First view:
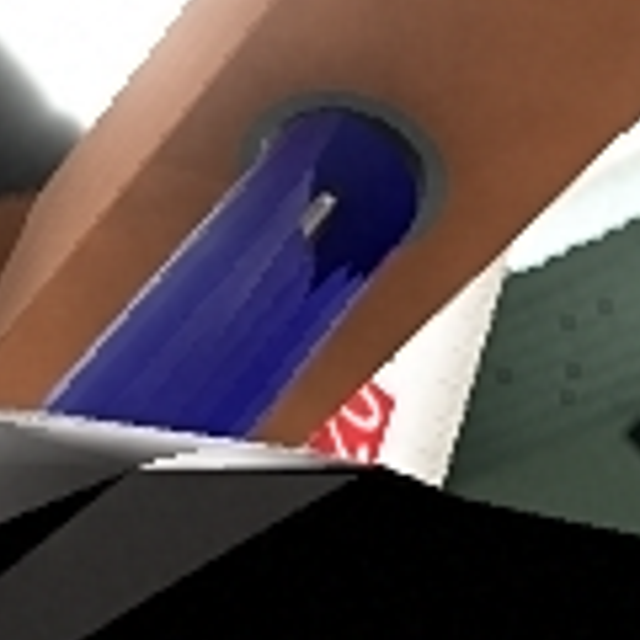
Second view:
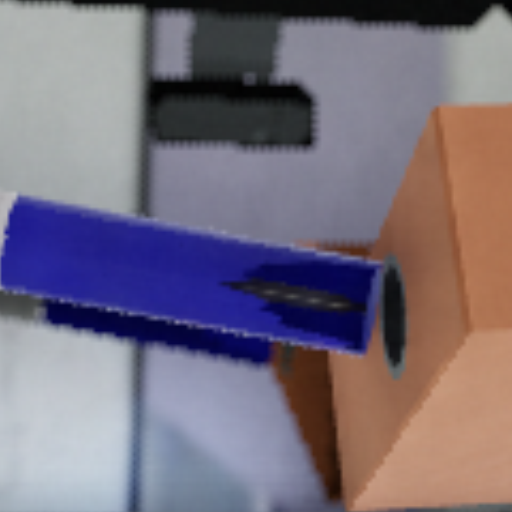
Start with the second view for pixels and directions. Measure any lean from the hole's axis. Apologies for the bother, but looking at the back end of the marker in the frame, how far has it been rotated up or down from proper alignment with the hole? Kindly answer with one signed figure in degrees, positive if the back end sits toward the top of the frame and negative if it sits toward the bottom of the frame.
+13°
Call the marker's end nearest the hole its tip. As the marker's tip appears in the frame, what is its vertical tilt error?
Tip tilted down
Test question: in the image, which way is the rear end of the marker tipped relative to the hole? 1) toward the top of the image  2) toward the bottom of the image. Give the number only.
1
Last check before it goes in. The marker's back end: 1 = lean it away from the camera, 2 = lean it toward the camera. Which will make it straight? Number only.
2
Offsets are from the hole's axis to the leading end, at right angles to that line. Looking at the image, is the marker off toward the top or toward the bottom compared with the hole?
It's off toward the top of the image.
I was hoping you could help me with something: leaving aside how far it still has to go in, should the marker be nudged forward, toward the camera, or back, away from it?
back
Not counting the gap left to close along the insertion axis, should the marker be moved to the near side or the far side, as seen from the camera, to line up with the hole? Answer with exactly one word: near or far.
far
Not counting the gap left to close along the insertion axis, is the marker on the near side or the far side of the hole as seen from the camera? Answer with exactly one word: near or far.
near
